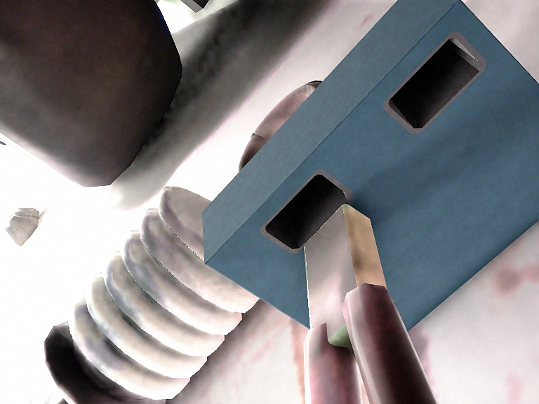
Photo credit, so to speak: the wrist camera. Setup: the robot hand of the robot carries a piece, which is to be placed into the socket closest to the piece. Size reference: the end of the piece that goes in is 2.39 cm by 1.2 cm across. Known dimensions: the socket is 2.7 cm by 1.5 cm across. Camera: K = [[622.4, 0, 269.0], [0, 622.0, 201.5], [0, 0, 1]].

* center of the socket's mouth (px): [306, 213]
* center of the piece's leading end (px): [334, 232]
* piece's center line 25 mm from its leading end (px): [346, 276]
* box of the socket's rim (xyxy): [262, 172, 351, 251]
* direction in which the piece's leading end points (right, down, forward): [-0.04, -0.47, 0.88]
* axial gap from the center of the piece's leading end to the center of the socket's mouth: 3 mm
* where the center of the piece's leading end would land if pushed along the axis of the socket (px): [333, 228]
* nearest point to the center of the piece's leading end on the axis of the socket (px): [308, 217]
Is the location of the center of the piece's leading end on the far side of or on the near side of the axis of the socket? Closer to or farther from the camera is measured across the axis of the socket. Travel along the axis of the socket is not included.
far side
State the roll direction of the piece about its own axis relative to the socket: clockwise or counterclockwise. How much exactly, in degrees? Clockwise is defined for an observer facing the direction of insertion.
5° counterclockwise
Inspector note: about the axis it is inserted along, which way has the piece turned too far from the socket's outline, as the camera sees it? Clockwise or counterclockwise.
counterclockwise
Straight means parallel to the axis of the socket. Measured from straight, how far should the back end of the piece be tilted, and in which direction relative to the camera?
3°, away from the camera
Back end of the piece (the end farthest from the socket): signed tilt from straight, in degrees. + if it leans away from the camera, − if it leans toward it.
-3°
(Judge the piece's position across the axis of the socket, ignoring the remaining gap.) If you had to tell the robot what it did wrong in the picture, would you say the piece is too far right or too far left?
I'd say it's too far right.
